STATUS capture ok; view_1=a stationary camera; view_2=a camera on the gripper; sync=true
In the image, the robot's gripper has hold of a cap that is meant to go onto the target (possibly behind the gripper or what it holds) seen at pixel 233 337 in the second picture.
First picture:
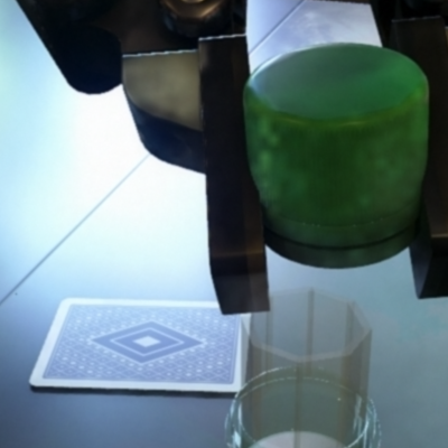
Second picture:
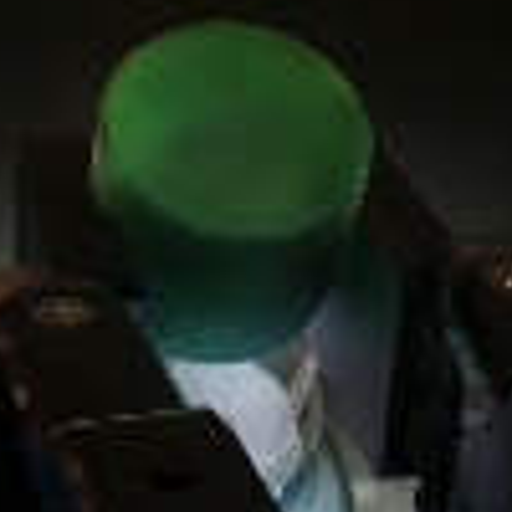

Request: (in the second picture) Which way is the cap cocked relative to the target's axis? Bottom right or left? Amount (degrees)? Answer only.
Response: Left, 2°

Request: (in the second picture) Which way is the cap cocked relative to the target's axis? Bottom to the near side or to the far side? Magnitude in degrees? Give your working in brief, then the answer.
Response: Bottom at (207, 258)
20 mm back along its center line: (234, 140)
If it were straight, that would be at (221, 160)
The difference has a component of 23.4 px to the far side
At about 9.57 px/mm, that's 23.4 / 9.57 = 2.4 mm
Its top leans asin(2.4 / 20) = 7° that way, so its bottom points to the near side
Answer: Near side, 7°
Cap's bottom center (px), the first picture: (338, 217)
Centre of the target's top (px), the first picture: (306, 321)
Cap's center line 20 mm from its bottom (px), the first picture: (334, 97)
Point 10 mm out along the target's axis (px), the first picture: (307, 267)
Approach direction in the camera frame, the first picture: [0.00, 0.90, 0.45]
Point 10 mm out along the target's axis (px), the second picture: (241, 300)
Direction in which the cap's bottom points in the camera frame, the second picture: [-0.02, 0.56, 0.83]
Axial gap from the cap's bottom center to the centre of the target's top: 19.3 mm
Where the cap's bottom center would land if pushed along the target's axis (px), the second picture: (195, 333)
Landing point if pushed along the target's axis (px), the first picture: (333, 324)
